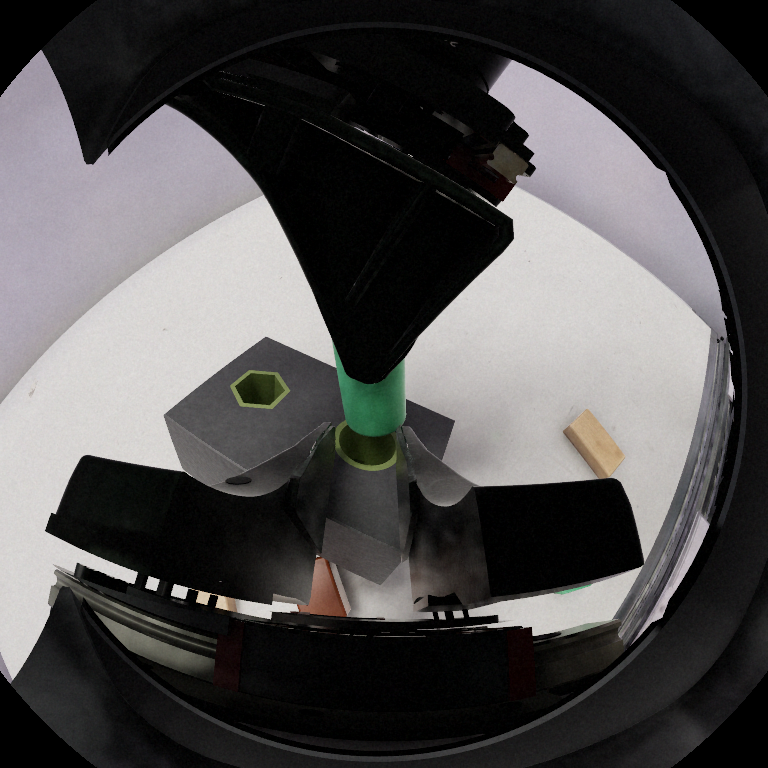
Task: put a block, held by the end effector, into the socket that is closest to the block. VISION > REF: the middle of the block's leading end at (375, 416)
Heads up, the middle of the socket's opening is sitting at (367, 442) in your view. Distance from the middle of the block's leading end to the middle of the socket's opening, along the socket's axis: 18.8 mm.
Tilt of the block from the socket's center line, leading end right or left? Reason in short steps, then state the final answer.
Leading end at (375, 416)
20 mm back along its center line: (372, 385)
If it were straight, that would be at (384, 387)
The difference has a component of 12.1 px left
At about 2.15 px/mm, that's 12.1 / 2.15 = 5.6 mm
Its back end leans asin(5.6 / 20) = 16° that way, so its leading end points right
=> Right
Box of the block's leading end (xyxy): [345, 397, 405, 438]
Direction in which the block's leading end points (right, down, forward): [0.06, 0.79, 0.62]
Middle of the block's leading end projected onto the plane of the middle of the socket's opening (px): (368, 440)
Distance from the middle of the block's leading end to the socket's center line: 1.5 mm
